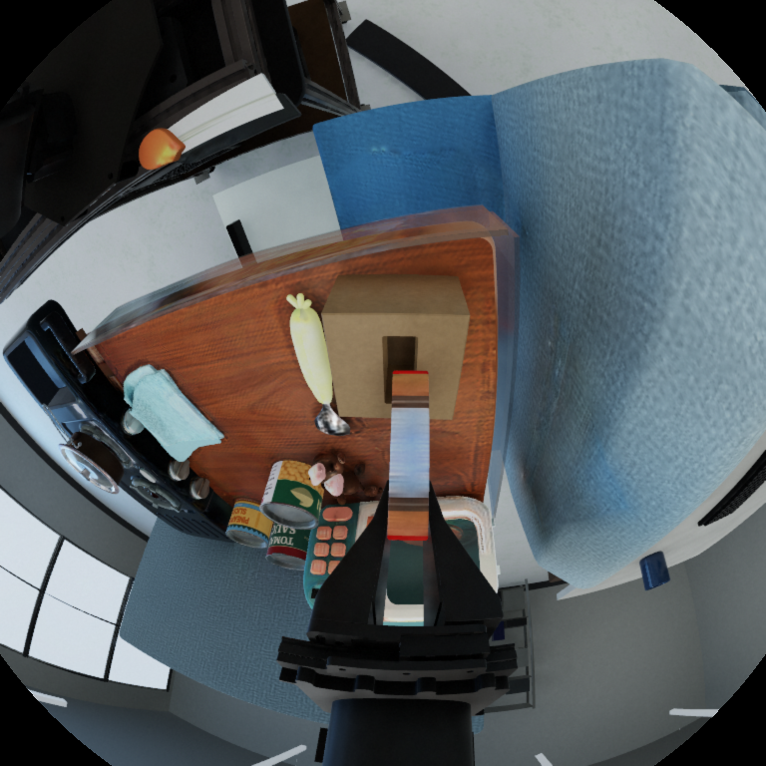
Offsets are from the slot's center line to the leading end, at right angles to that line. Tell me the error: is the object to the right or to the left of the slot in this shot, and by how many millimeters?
To the right, 5.9 millimeters

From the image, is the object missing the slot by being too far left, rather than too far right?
No

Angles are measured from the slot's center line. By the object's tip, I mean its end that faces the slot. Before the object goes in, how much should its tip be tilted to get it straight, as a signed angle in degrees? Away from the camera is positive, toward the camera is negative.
+25°

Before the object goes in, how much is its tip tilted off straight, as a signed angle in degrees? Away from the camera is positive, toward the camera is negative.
-25°

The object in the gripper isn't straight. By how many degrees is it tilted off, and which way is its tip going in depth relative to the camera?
25°, tip toward the camera
